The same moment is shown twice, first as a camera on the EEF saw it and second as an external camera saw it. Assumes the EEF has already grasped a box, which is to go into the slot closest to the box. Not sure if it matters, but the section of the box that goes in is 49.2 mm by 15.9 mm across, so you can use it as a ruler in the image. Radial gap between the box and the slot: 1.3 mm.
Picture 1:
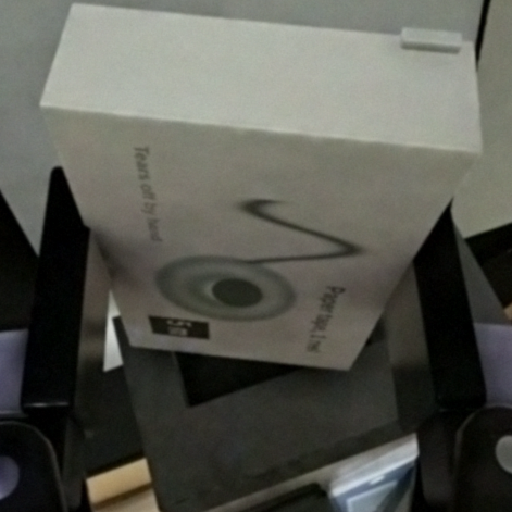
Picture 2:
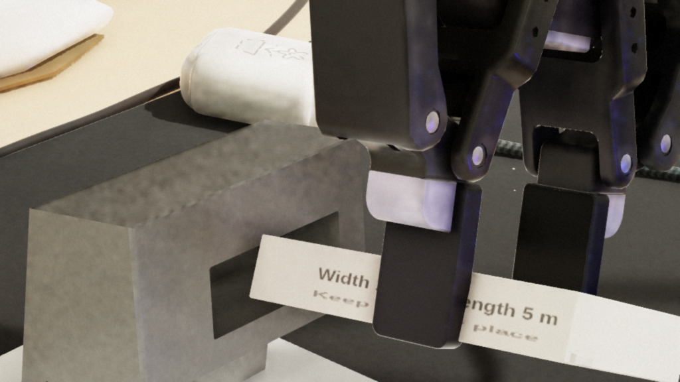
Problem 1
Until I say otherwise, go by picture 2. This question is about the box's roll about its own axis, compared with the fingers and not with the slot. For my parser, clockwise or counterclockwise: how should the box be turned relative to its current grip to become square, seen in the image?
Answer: counterclockwise
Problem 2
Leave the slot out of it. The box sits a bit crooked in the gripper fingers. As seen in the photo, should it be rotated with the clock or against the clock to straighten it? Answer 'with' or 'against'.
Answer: against
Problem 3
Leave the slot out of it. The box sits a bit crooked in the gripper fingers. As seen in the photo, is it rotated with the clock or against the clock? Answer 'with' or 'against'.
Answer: with
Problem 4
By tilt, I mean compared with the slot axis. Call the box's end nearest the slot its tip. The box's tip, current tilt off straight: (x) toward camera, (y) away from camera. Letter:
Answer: y
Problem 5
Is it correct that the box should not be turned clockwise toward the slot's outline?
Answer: Yes
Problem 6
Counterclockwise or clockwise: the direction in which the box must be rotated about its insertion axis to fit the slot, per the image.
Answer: counterclockwise
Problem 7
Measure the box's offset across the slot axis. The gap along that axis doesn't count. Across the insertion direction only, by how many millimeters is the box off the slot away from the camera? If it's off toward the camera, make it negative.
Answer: +8.7 mm
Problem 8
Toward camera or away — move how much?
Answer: 8.7 mm toward the camera.
